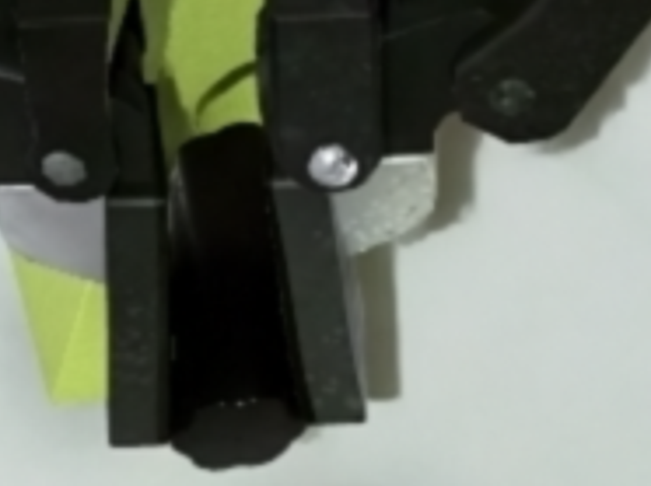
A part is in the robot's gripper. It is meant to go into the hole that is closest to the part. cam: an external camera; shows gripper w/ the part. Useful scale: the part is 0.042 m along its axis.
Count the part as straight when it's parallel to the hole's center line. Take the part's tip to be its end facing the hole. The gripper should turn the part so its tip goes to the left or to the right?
So the tip goes to the left.
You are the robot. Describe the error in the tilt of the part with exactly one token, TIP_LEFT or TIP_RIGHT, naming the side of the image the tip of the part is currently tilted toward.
TIP_RIGHT
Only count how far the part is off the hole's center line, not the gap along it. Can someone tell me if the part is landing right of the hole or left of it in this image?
It's landing left of it.
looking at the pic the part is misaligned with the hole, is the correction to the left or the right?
to the right
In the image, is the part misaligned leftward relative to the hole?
Yes
